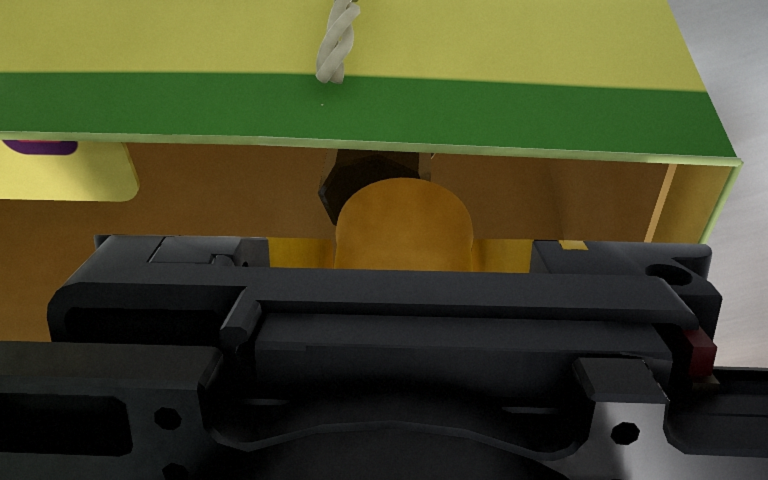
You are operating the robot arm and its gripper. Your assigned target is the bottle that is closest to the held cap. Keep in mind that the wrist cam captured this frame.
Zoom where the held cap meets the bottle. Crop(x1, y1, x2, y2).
crop(200, 20, 520, 340)
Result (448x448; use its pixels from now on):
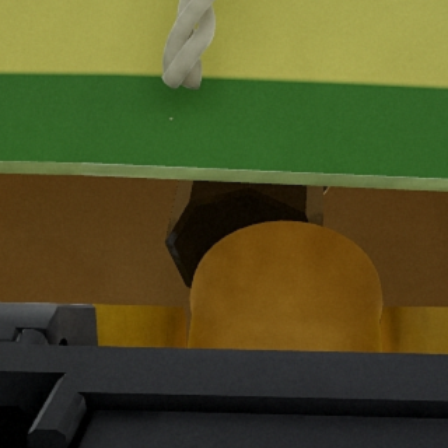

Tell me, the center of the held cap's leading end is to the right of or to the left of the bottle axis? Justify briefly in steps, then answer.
Leading end at [286, 295], bottle at [243, 251]
Gap along the axis ≈ 6.1 mm
Pushed straight on, it lands at [287, 272]
Its miss has a component of 45.5 px to the right
Scale that way ≈ 5.5 px/mm
Offset = 45.5 / 5.5 = 8.3 mm
Answer: right

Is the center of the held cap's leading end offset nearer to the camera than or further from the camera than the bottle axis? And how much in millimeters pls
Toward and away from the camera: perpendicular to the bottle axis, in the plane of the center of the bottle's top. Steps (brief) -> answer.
Leading end at [286, 295], bottle at [243, 251]
Gap along the axis ≈ 6.1 mm
Pushed straight on, it lands at [287, 272]
Its miss has a component of 17.0 px further from the camera
Scale that way ≈ 4.14 px/mm
Offset = 17.0 / 4.14 = 4.1 mm
Answer: 4.1 mm further

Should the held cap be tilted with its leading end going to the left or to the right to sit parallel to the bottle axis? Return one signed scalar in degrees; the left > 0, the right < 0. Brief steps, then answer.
Leading end at [286, 295]
10 mm back along its center line: [285, 334]
If it were straight, that would be at [283, 335]
The difference has a component of 1.3 px to the right
At about 5.86 px/mm, that's 1.3 / 5.86 = 0.2 mm
Its tail end leans asin(0.2 / 10) = 1° that way, so its leading end points to the left
Answer: -1

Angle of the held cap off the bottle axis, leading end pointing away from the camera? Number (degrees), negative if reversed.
1
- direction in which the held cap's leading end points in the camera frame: [0.04, -0.69, 0.73]
